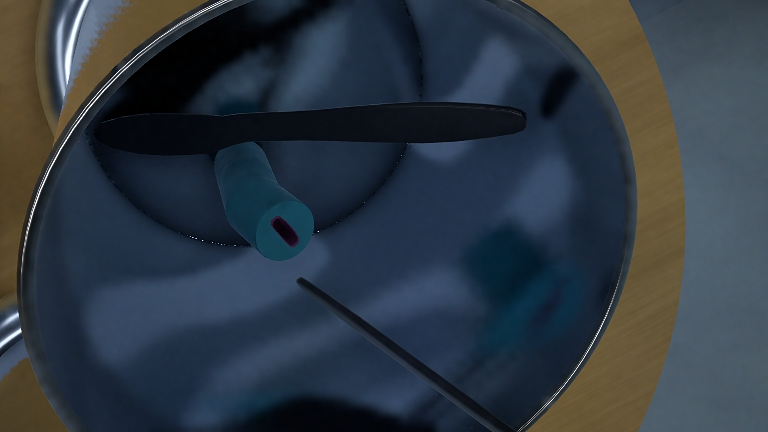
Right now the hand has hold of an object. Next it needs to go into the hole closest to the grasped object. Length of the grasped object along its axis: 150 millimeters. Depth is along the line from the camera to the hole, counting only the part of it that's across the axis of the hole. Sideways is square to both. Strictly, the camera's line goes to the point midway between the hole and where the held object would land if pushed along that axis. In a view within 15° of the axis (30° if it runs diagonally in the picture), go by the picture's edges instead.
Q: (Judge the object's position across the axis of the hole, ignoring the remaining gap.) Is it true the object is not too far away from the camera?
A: No
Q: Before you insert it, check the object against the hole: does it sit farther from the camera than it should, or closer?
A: Farther
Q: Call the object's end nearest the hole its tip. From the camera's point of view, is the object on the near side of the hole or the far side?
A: The far side.
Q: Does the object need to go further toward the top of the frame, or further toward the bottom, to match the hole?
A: Further toward the top
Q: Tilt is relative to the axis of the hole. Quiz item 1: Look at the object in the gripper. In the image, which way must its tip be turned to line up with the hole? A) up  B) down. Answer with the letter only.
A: A
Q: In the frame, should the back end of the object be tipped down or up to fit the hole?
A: down
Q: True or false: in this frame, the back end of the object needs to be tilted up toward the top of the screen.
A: False
